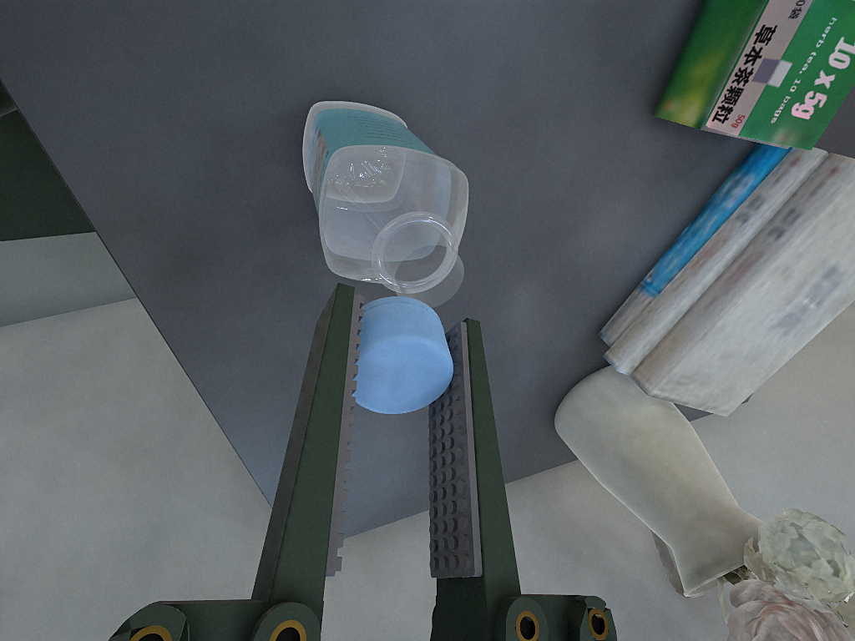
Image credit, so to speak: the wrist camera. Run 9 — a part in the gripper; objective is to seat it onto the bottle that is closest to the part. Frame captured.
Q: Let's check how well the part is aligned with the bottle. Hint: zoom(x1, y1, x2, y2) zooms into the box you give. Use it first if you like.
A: zoom(170, 130, 510, 470)
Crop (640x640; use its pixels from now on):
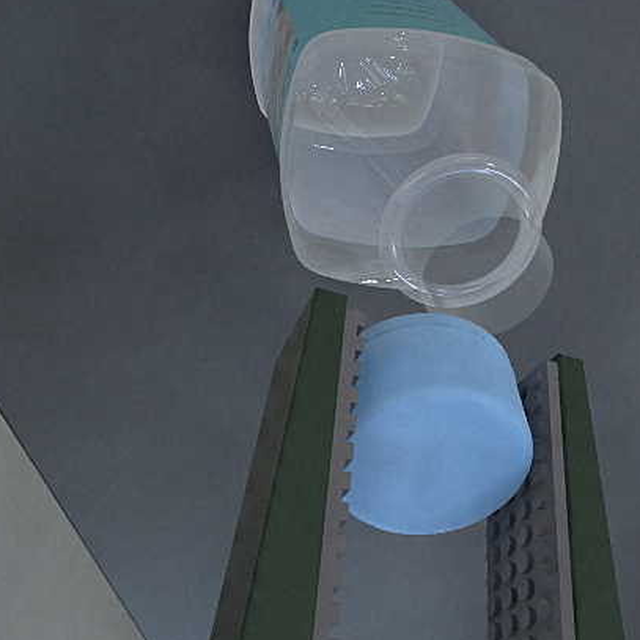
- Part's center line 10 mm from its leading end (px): (426, 430)
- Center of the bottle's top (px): (462, 236)
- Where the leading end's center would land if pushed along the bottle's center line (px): (380, 286)
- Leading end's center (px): (419, 389)
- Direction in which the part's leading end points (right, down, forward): [-0.17, -0.61, 0.77]
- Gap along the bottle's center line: 33.7 mm
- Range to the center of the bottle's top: 16.1 cm
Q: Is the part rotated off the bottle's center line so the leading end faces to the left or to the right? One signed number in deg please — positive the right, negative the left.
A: 7
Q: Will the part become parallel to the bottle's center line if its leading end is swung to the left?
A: Yes
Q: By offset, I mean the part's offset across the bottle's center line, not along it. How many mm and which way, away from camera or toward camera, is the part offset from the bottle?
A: 2.2 mm away from the camera.
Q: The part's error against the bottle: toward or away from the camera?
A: Away
